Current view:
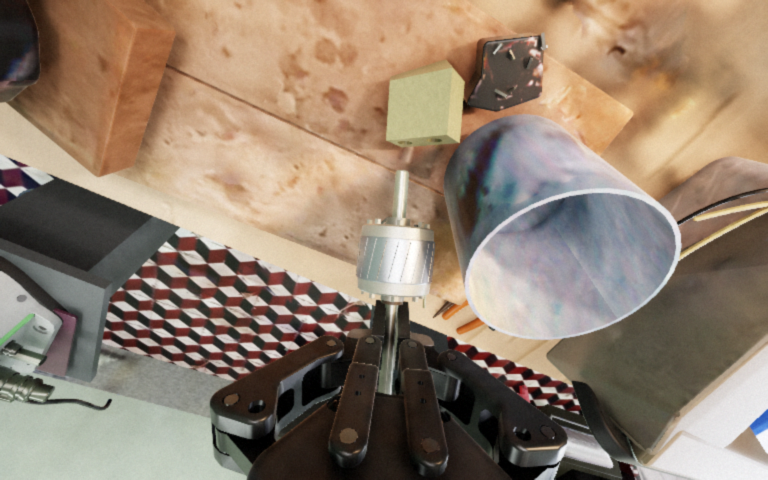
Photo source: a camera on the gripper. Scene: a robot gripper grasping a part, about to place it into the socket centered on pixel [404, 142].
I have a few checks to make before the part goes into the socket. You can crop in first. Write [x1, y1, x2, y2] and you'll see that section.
[340, 110, 460, 230]
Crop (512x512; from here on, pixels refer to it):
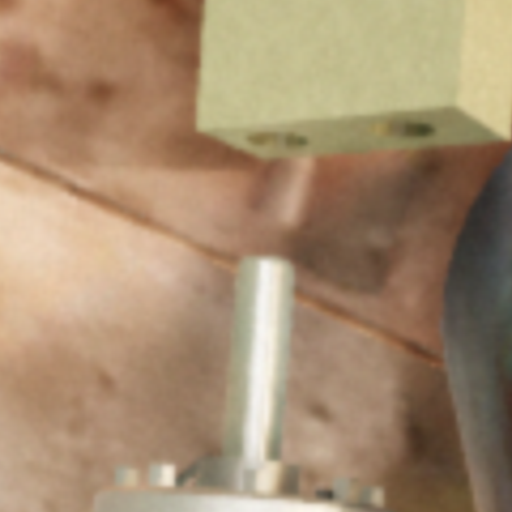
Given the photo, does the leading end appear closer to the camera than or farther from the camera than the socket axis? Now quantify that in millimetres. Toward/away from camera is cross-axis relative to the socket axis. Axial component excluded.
Unclear from this view: probably between 11.0 mm closer and 0.0 mm. A closer look or another angle would help.
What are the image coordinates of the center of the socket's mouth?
(277, 140)
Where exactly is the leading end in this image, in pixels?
(266, 262)
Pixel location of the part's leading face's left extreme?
(238, 260)
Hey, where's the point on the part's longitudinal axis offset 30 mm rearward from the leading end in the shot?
(249, 477)
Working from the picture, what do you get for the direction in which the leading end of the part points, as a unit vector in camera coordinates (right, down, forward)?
[0.08, -1.00, 0.01]
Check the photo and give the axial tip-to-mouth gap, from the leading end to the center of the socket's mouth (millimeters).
18.3 mm
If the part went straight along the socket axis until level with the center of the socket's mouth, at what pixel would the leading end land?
(276, 128)
